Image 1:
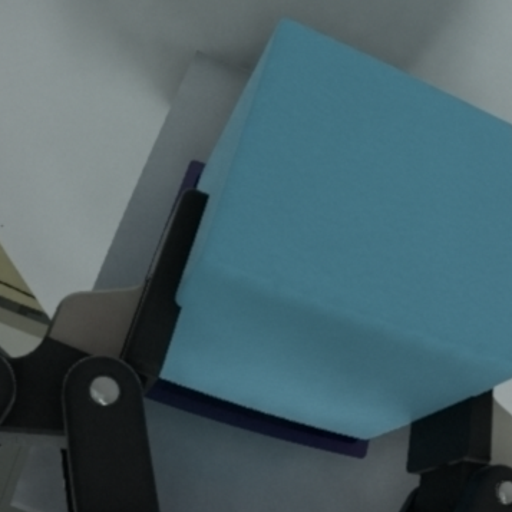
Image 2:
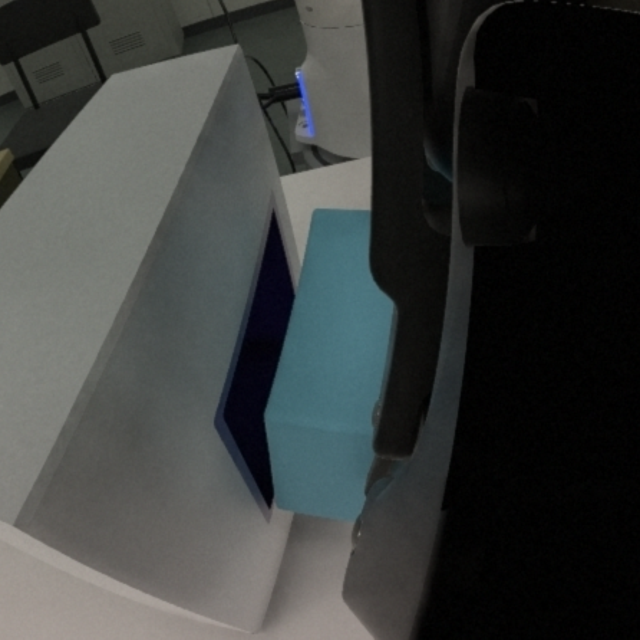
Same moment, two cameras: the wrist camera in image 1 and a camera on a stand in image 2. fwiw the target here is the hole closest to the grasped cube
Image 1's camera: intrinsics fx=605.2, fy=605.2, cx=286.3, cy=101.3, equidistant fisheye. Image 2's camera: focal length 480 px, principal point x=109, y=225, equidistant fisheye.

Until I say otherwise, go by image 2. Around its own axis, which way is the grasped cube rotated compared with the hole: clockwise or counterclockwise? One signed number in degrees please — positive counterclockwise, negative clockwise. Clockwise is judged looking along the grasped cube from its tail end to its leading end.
0
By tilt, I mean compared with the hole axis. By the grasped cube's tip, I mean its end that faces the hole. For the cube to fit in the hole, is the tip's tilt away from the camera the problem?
No
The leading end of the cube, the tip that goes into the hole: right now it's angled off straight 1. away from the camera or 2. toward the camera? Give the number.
2
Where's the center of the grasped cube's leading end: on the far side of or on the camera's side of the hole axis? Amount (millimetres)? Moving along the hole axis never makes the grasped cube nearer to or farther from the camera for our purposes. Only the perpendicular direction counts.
0.6 mm to the camera's side
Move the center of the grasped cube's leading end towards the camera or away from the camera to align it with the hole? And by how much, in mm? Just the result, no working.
0.6 mm away
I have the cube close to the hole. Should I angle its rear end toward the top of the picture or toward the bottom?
Top
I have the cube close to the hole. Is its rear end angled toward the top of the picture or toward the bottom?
Bottom
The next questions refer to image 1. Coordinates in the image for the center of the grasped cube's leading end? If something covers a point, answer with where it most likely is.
x=280, y=301
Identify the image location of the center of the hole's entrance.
x=272, y=305
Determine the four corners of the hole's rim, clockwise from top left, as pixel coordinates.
x=198, y=171, x=391, y=242, x=356, y=445, x=124, y=375
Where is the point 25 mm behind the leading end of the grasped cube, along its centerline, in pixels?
x=321, y=260
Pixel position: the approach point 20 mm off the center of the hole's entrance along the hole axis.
x=297, y=281
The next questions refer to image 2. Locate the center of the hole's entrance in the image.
x=277, y=368
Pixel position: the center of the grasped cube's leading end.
x=299, y=369
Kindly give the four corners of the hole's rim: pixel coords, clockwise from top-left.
x=273, y=205, x=305, y=343, x=270, y=511, x=221, y=415
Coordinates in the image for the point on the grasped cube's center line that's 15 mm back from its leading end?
x=354, y=375
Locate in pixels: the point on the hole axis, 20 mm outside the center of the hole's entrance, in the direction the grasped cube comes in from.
x=350, y=370
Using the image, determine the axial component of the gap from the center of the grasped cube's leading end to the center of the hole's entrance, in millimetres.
6.1
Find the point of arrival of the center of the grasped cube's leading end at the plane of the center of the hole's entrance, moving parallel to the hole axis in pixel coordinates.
x=276, y=368
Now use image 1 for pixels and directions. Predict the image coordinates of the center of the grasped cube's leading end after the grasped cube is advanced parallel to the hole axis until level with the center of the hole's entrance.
x=273, y=307
